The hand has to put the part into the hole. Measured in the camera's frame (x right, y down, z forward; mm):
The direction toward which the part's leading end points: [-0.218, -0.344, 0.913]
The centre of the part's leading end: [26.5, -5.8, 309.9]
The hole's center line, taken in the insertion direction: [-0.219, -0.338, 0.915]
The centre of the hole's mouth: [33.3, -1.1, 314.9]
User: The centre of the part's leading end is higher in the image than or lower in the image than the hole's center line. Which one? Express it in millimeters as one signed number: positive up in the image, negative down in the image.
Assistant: 6
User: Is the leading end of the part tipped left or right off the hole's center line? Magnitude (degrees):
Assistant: 0°
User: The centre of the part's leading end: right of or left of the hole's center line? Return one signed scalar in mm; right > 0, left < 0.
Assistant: -7
